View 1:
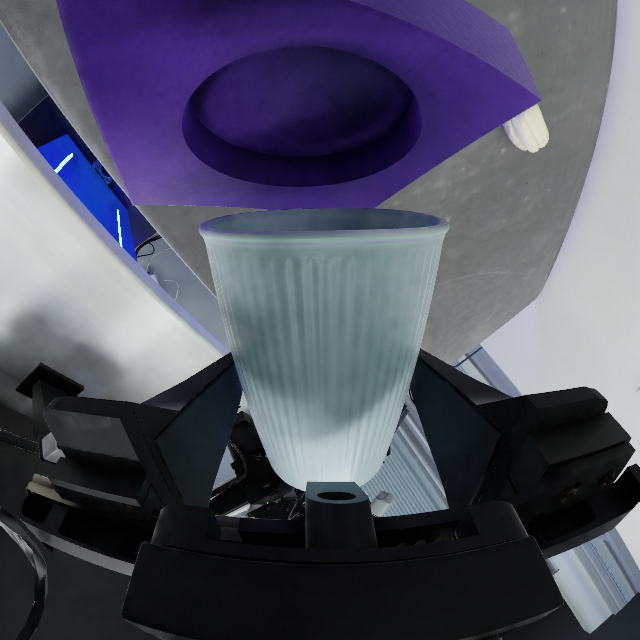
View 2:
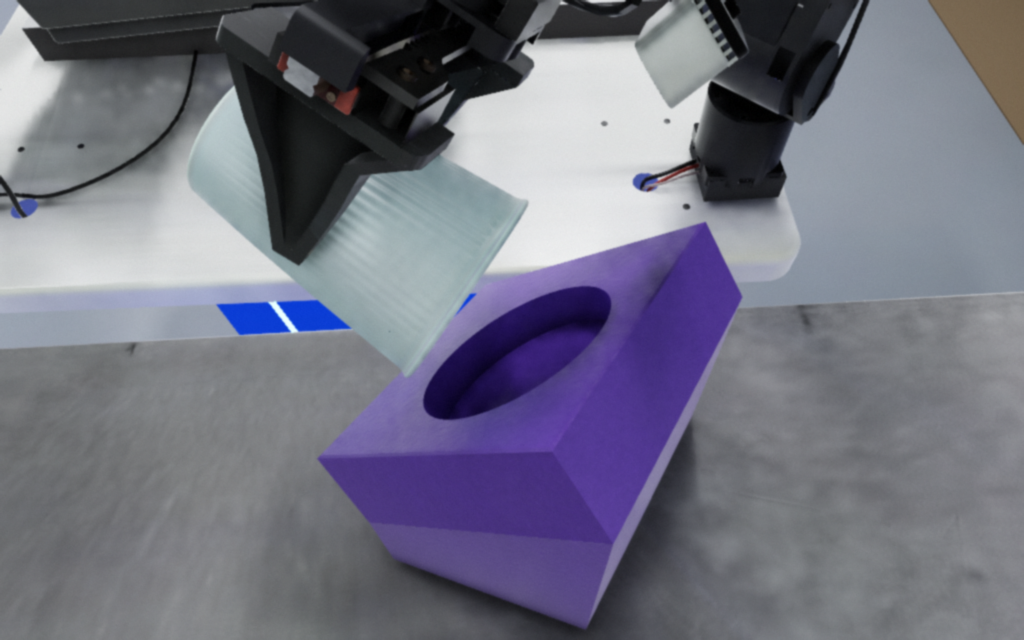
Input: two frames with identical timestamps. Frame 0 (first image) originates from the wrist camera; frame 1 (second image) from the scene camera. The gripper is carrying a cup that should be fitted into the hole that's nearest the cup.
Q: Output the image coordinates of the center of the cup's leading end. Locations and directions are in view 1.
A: (322, 213)
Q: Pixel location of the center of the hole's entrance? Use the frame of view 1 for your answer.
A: (300, 136)
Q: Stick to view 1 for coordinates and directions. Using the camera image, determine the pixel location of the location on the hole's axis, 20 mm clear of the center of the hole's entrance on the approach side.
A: (300, 181)
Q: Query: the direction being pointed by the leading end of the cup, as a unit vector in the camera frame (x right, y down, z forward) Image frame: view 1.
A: [-0.02, -0.92, -0.39]
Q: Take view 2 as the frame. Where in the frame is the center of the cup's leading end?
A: (469, 290)
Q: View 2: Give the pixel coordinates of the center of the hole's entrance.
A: (514, 347)
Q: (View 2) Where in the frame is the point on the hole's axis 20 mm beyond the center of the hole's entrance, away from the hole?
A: (489, 308)
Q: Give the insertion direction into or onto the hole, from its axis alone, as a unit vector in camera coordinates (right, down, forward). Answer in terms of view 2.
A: [0.51, 0.80, 0.33]
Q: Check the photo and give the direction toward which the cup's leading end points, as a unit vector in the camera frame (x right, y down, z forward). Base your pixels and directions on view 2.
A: [0.82, 0.57, 0.10]
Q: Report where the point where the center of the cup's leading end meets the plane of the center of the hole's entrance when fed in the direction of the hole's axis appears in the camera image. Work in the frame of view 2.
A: (512, 355)
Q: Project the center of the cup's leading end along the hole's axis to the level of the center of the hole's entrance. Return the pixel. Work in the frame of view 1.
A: (320, 134)
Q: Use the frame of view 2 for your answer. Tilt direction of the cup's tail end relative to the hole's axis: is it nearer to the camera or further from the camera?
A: Further
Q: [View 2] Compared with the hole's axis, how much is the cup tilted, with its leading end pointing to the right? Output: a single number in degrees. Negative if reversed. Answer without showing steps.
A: 23
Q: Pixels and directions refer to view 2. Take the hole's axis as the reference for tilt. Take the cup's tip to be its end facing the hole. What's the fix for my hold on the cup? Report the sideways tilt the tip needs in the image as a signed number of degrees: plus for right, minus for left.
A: -23°
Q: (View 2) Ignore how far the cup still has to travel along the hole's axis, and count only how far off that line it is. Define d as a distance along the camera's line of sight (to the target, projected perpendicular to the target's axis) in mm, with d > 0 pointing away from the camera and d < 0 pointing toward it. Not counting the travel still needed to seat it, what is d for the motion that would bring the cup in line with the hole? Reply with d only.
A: 6.9
